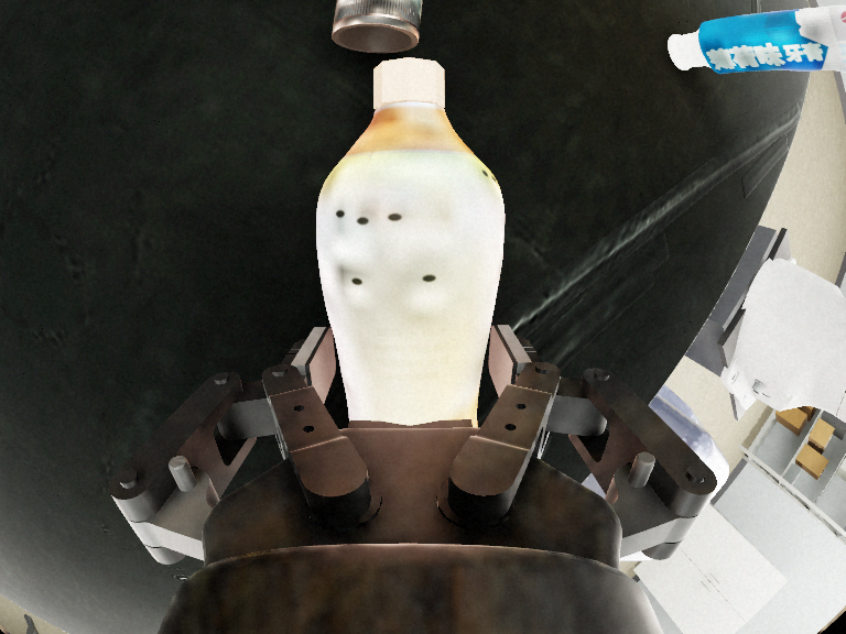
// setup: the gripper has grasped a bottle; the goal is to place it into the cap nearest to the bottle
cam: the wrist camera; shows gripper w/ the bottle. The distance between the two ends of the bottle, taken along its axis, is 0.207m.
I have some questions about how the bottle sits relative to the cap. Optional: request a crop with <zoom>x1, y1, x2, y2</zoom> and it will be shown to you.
<zoom>220, 0, 590, 370</zoom>
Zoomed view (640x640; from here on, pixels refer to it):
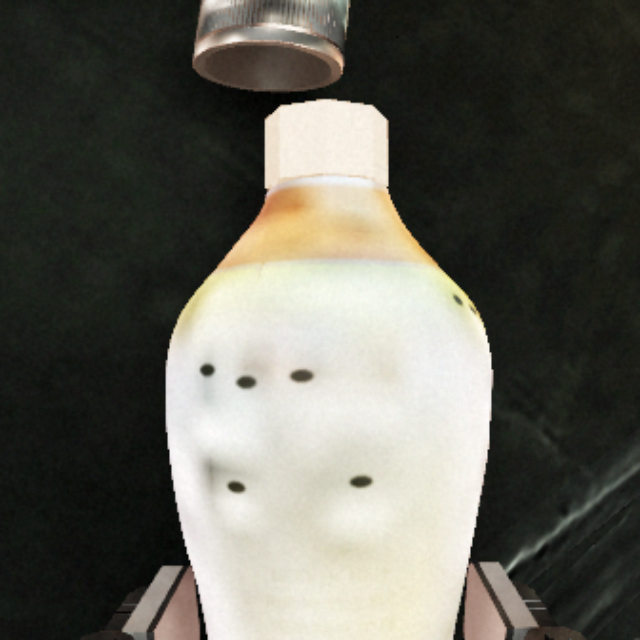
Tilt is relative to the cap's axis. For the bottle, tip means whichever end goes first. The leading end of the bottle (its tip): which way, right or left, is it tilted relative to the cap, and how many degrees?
Left, 5°
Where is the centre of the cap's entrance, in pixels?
(267, 68)
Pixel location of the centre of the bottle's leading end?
(326, 118)
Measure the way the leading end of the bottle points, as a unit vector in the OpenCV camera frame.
[0.00, -0.94, -0.35]
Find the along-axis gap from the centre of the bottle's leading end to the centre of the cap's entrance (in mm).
10 mm
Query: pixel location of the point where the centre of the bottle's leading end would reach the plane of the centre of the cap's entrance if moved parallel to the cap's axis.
(330, 74)
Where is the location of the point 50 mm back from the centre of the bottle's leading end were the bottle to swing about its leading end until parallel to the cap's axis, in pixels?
(306, 347)
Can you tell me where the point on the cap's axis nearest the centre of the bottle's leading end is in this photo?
(262, 112)
